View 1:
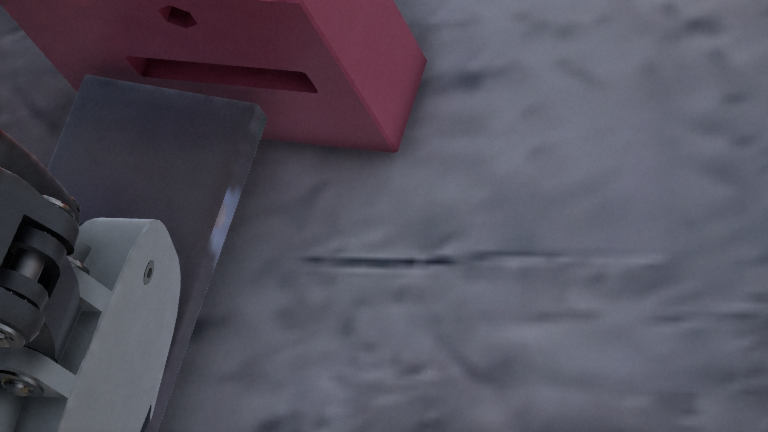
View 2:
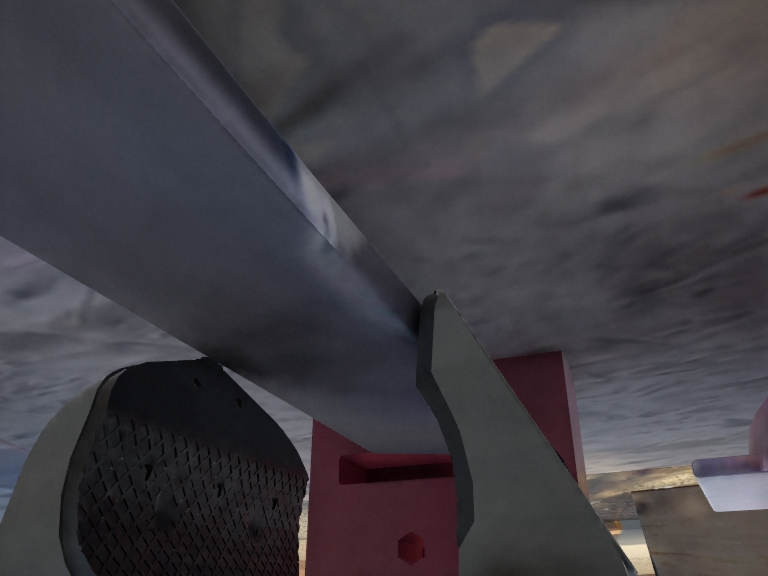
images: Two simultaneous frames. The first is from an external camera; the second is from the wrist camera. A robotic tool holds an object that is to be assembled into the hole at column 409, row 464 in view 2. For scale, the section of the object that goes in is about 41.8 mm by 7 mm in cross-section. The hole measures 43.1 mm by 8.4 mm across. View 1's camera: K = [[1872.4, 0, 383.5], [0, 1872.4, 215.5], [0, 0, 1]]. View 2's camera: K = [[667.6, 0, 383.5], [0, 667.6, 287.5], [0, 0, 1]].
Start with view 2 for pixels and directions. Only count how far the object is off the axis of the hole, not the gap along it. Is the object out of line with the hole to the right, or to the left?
right
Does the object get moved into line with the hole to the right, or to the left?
left
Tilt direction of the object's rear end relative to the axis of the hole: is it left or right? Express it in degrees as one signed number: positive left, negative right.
0
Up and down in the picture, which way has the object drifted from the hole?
Up
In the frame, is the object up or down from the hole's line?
It's up from the line in the frame.
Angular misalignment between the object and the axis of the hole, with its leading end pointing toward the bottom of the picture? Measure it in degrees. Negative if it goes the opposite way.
0
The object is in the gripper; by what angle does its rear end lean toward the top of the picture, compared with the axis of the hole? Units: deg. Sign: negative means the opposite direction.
0
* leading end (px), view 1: (176, 92)
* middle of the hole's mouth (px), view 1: (220, 74)
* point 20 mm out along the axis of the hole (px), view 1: (189, 157)
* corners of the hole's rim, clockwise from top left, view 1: (123, 55), (305, 72), (319, 93), (140, 76)
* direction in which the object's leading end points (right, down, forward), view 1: [0.29, -0.88, 0.37]
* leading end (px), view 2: (446, 442)
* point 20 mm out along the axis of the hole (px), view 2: (382, 447)
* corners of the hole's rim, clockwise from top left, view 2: (339, 455), (485, 442), (487, 474), (338, 485)
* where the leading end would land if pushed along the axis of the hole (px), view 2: (449, 444)
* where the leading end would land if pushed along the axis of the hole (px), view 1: (181, 80)
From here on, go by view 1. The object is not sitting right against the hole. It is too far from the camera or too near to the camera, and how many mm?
Too far from the camera, by 9.9 mm.
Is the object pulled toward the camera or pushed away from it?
pushed
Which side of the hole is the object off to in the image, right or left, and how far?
Left, 7.2 mm
